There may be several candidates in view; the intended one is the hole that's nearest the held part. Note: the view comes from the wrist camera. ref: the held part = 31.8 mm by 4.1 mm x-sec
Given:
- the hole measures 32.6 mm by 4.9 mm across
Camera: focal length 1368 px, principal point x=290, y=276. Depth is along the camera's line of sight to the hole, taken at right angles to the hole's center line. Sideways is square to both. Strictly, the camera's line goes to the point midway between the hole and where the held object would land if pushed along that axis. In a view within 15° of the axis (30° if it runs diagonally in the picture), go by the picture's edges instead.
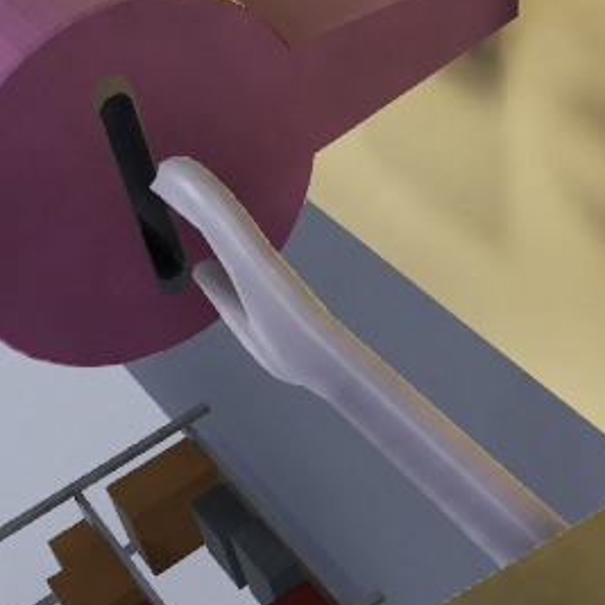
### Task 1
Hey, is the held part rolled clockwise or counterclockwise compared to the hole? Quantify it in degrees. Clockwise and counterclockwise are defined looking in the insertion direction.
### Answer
counterclockwise, 4°
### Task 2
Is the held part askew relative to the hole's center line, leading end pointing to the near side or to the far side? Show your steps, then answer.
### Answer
If it were straight, the held part would be seen about 41° from end-on
It's seen about 36° from end-on
Its back end leans 41 - 36 = 5° to the near side, so its leading end points to the far side
=> far side
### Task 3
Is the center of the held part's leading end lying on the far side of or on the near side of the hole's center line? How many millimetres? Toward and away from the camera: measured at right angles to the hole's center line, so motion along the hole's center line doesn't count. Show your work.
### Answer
Leading end at x=179, y=219, hole at x=145, y=191
Gap along the axis ≈ 14.6 mm
Pushed straight in, it lands at x=128, y=173
Its miss has a component of 25.0 px to the near side
Scale that way ≈ 5.7 px/mm
Offset = 25.0 / 5.7 = 4.4 mm
=> near side, 4.4 mm
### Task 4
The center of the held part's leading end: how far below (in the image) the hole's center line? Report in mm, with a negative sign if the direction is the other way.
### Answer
-0.3
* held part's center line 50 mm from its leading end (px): x=389, y=415
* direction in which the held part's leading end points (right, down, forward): [-0.49, -0.43, 0.76]
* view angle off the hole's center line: 39°
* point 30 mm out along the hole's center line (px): x=256, y=294
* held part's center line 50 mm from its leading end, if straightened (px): x=409, y=430
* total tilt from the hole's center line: 5°
